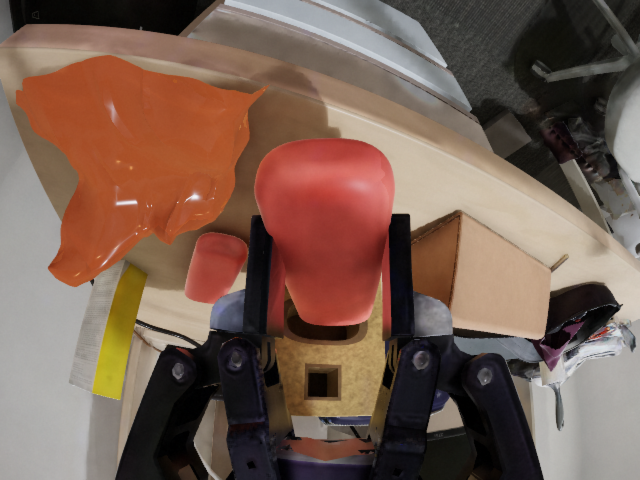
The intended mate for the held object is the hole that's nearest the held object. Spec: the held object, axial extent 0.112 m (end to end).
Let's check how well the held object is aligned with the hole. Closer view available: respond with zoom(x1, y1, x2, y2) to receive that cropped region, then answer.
zoom(230, 110, 560, 440)
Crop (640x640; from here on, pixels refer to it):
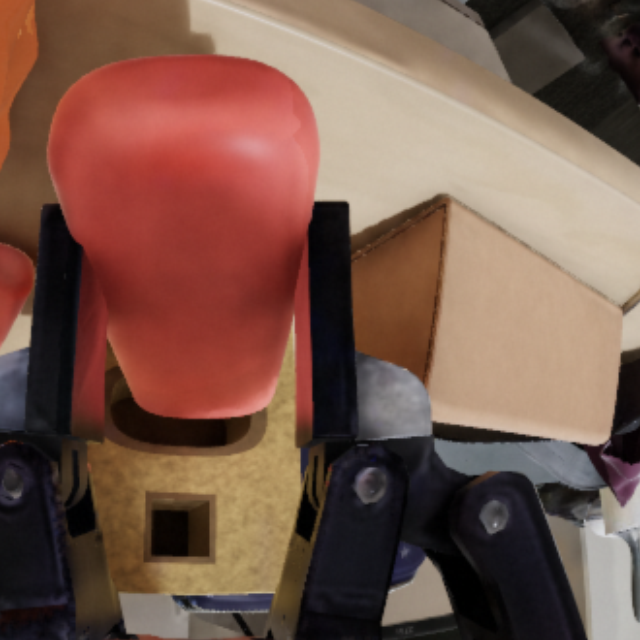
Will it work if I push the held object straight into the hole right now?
Not yet. Tilt the held object's tail end 15° right, pivoting on its leading end. Shift the held object 4.7 mm left and 6.5 mm toward the bottom of the picture. Then guide it straight in.
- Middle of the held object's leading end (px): (203, 381)
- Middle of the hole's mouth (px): (182, 408)
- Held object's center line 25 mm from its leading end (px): (200, 348)
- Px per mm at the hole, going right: 3.4
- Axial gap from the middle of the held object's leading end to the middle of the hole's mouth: 6.6 mm
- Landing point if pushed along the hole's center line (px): (198, 388)
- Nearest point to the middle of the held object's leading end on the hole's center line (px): (187, 402)
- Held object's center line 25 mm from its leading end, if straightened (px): (227, 349)
